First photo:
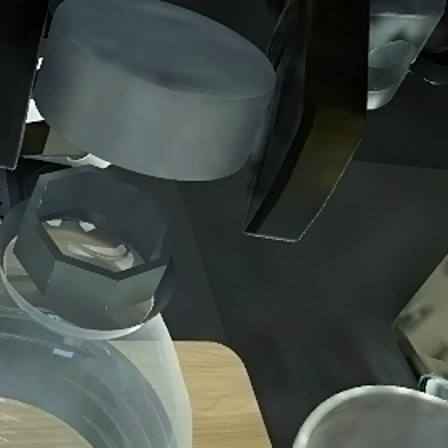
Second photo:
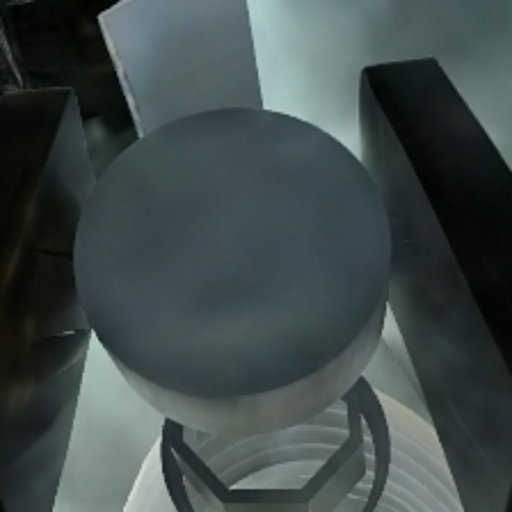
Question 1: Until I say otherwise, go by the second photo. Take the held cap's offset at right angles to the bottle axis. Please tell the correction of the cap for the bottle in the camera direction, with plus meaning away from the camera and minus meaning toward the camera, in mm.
-2 mm
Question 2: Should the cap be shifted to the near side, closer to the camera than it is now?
Yes
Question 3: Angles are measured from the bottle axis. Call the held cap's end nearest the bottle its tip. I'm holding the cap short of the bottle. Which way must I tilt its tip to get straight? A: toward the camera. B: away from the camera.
A
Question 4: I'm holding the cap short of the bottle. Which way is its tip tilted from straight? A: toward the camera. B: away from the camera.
B
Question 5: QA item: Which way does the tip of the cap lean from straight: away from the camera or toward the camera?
The tip leans 12° away from the camera.
